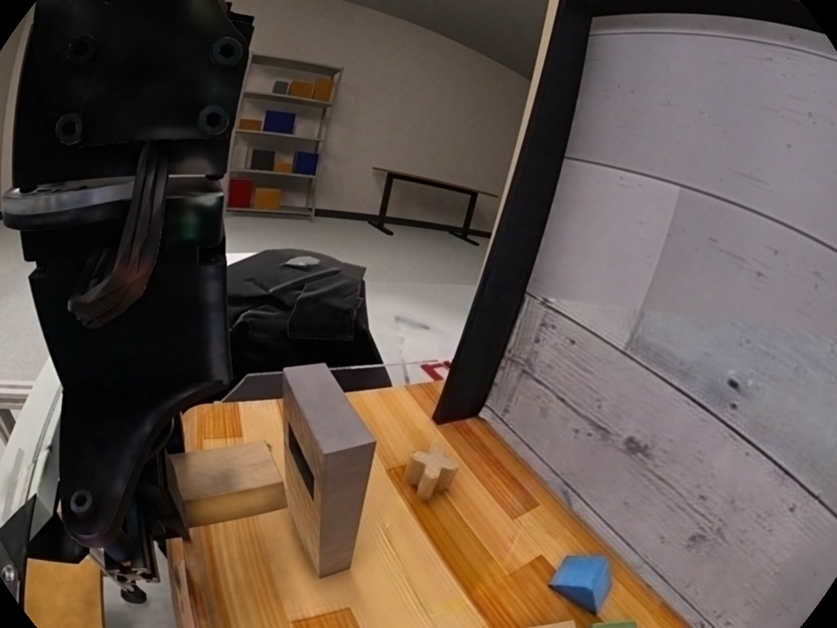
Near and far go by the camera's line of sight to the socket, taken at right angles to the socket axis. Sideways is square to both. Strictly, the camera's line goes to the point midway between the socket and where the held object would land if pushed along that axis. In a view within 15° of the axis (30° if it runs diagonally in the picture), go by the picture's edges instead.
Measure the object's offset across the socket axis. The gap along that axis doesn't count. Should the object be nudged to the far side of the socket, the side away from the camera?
No
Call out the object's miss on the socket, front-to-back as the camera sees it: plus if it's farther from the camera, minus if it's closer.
+3.9 mm
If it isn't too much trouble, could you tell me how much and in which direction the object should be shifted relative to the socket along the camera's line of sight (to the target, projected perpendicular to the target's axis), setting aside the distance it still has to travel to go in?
3.9 mm toward the camera
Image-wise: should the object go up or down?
Up
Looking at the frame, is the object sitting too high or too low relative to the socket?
Too low
